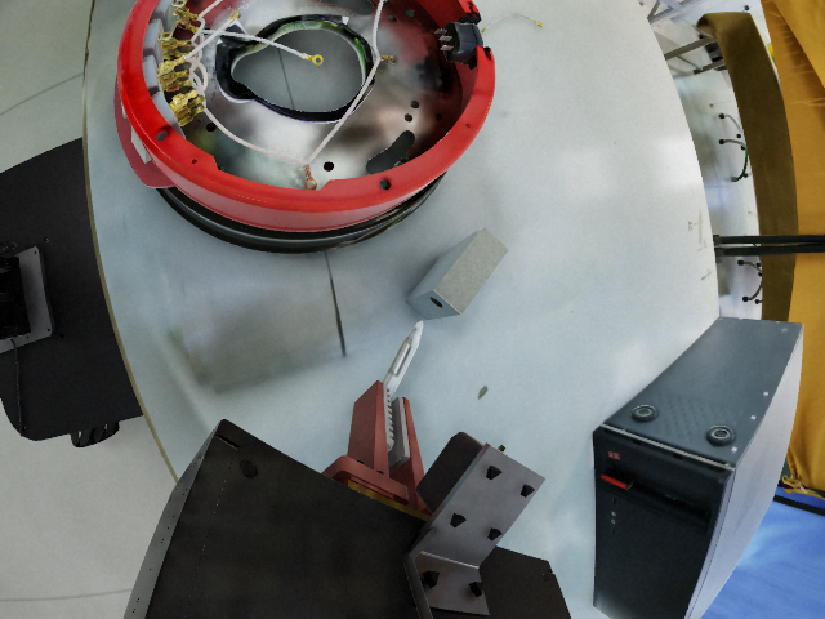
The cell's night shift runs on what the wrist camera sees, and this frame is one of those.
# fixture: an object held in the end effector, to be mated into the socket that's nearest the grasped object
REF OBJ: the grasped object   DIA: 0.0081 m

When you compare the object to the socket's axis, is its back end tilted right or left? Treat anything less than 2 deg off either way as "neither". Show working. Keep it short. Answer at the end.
Leading end at [422, 321]
30 mm back along its center line: [397, 368]
If it were straight, that would be at [388, 364]
The difference has a component of 9.9 px right
At about 1.9 px/mm, that's 9.9 / 1.9 = 5.2 mm
Its back end leans asin(5.2 / 30) = 10° that way, so its leading end points left
So: Right
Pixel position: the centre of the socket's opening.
[436, 302]
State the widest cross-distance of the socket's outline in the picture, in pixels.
16 px
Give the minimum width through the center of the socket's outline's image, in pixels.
4 px
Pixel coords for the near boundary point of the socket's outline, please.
[437, 300]
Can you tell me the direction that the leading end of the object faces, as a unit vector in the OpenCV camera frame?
[0.43, -0.81, 0.41]
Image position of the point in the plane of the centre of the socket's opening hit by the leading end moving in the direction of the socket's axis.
[436, 302]
